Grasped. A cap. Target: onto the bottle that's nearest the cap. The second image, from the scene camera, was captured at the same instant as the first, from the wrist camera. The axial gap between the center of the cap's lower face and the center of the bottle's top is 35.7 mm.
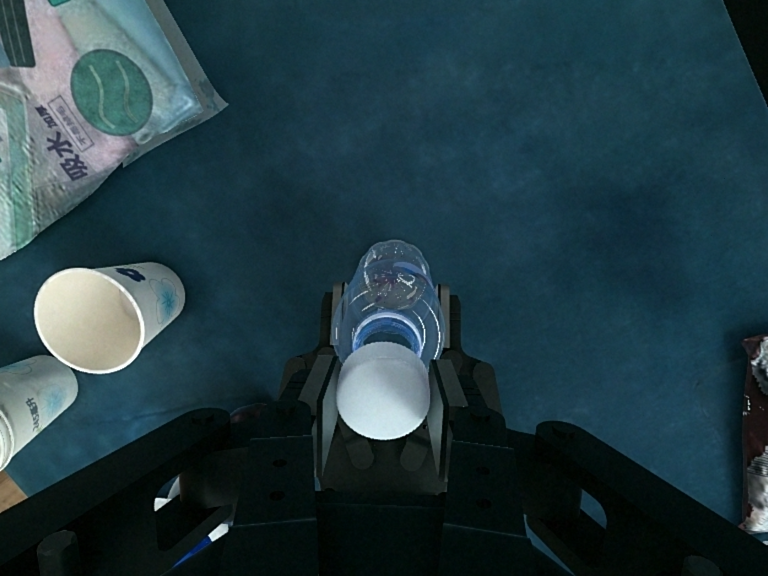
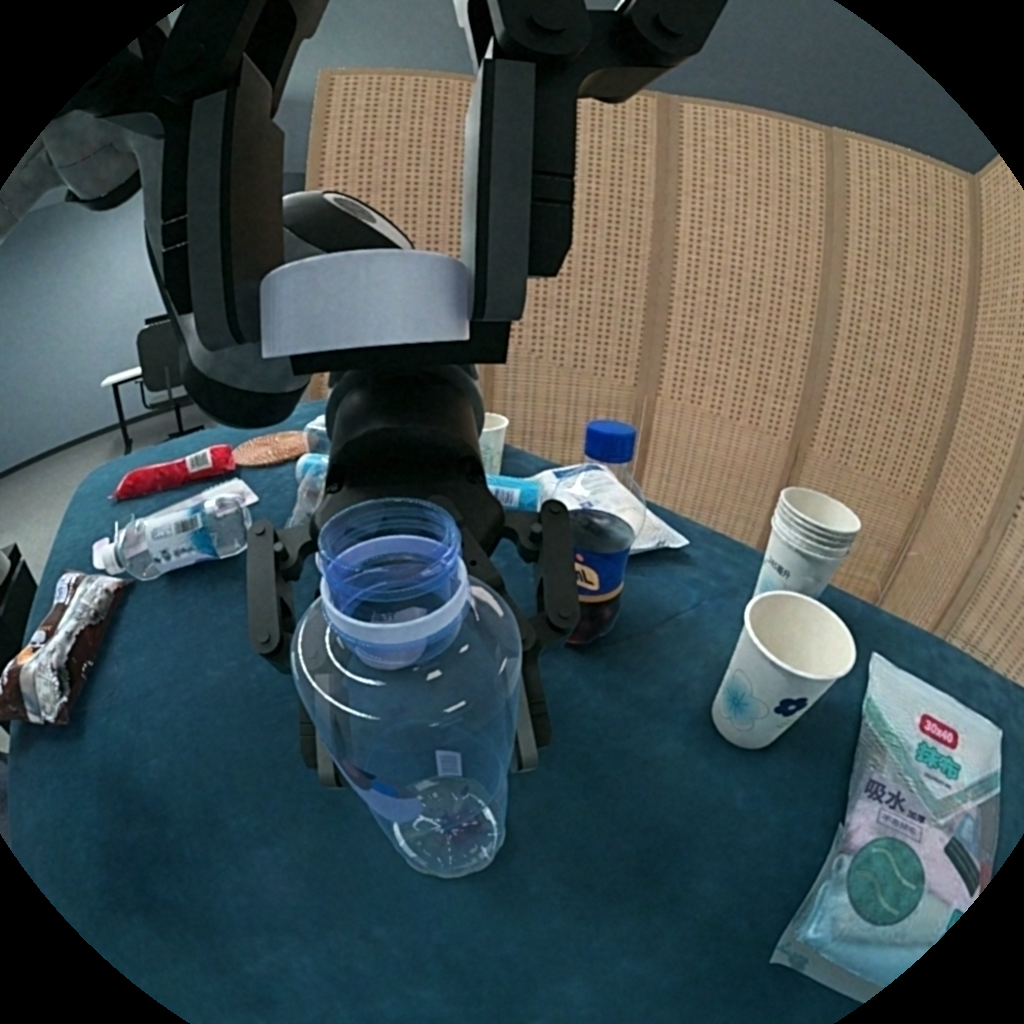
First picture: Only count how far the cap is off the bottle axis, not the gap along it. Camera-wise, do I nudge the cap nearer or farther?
farther

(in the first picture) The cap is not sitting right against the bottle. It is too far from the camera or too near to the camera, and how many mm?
Too near to the camera, by 5.0 mm.

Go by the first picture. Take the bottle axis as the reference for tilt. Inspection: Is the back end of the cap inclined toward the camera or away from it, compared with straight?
The back end is inclined 5° away from the camera.

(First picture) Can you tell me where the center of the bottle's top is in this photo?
(386, 357)

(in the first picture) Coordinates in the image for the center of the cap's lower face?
(383, 382)

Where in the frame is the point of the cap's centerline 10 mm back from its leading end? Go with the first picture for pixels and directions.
(383, 397)

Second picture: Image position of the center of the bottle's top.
(386, 529)

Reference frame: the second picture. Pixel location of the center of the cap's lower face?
(365, 344)

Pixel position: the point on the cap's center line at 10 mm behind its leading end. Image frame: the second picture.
(363, 281)

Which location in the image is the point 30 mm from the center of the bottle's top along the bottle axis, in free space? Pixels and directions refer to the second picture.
(372, 374)

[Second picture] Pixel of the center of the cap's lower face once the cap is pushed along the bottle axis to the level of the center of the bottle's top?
(383, 543)

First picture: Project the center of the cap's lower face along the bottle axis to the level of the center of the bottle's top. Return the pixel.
(387, 346)

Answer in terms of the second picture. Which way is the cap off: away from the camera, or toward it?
toward

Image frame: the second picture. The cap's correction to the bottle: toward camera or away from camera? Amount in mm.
Away from camera, 4.9 mm.
